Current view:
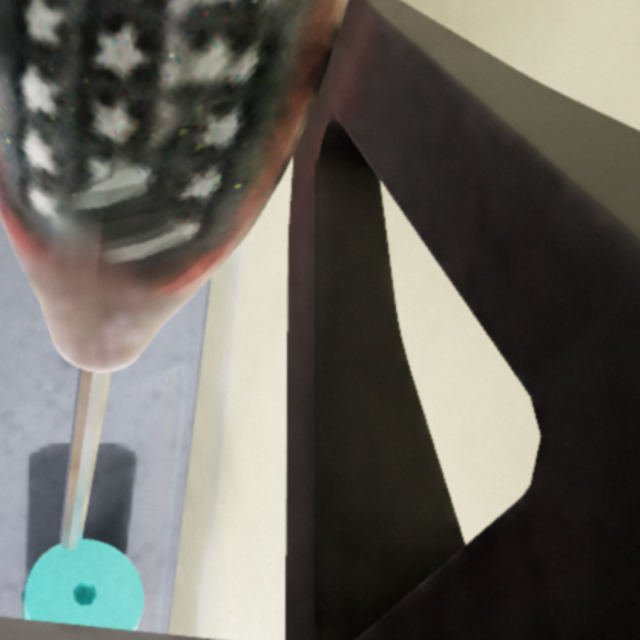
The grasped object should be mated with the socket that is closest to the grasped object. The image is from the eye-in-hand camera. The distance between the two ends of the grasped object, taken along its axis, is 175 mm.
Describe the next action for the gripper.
Tilt the grasped object's back end 3.8° away from the viewer, pivoting on its leading end. Move the grasped object 5.5 mm to the right and 1.6 mm toward the viewer. Then push it straight in.
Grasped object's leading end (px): (70, 541)
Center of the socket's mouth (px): (84, 593)
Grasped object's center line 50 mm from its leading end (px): (84, 445)
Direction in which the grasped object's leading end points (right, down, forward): [-0.09, 0.51, 0.85]
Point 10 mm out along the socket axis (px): (87, 578)
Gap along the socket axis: 26.8 mm
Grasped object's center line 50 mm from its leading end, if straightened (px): (83, 429)
